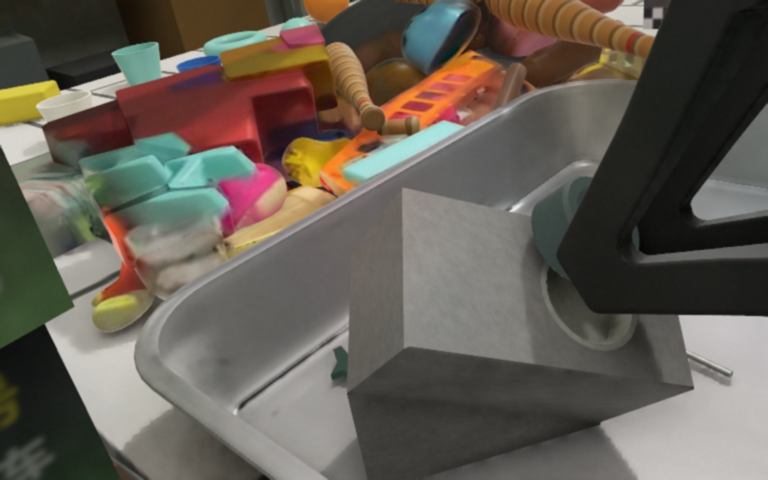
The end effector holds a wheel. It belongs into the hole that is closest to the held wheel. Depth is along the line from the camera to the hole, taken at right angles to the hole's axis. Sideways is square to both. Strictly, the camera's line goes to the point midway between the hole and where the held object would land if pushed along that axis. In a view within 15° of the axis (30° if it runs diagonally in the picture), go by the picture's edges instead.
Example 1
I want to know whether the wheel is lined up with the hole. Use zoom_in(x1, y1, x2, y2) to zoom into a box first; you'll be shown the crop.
zoom_in(370, 50, 720, 400)
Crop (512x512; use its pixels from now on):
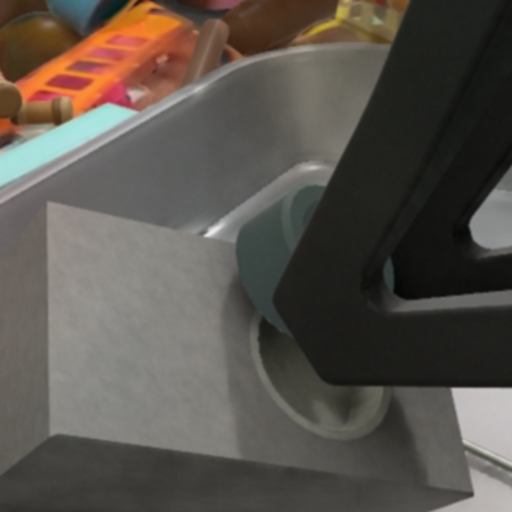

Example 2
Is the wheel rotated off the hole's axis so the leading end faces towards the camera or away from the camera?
towards

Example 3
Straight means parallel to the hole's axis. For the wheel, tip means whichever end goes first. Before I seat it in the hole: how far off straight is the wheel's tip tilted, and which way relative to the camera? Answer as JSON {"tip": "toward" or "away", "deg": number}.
{"tip": "toward", "deg": 8}

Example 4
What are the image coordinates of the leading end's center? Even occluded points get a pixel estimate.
x=287, y=280

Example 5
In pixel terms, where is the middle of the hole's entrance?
x=322, y=358

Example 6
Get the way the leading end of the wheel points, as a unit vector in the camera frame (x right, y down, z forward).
[-0.50, 0.44, 0.74]

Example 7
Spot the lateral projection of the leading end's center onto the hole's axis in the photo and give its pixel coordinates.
x=333, y=351

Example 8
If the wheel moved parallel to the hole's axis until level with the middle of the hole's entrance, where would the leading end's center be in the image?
x=276, y=288

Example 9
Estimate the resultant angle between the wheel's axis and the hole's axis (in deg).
9°
